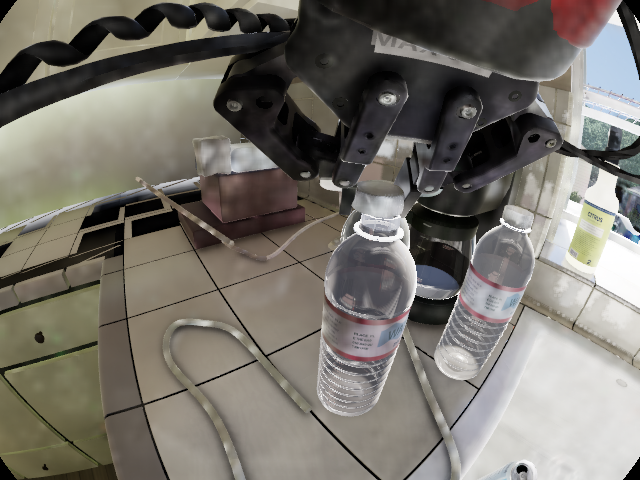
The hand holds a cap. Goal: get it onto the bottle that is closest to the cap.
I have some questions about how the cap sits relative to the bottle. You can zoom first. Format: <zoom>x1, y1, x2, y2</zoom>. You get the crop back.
<zoom>320, 150, 420, 250</zoom>
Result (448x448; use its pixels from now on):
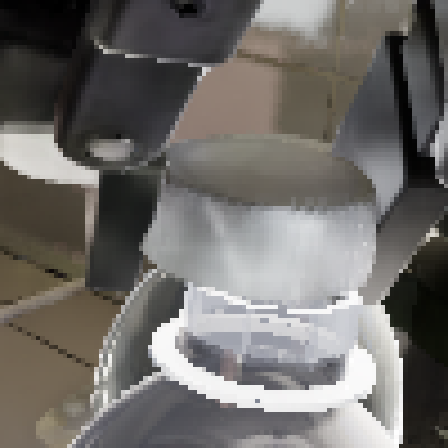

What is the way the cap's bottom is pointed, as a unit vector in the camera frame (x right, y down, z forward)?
[-0.03, 0.86, 0.50]

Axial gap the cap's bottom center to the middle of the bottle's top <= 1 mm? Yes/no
no

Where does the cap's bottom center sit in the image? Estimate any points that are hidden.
(255, 252)

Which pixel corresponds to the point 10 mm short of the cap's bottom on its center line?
(264, 178)

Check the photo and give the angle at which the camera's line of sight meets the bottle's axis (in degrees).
71°

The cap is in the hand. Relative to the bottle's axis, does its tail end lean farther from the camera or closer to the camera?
closer

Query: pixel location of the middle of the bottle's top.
(274, 280)

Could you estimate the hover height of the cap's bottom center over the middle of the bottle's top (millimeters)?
6 mm

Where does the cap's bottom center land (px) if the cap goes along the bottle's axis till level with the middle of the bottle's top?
(249, 297)

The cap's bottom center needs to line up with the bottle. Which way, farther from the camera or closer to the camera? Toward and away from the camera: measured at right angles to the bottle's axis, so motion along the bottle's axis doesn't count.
farther

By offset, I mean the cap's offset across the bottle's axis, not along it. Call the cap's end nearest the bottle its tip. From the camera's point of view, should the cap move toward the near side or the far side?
Toward the far side.

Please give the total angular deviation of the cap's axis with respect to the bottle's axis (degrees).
4°
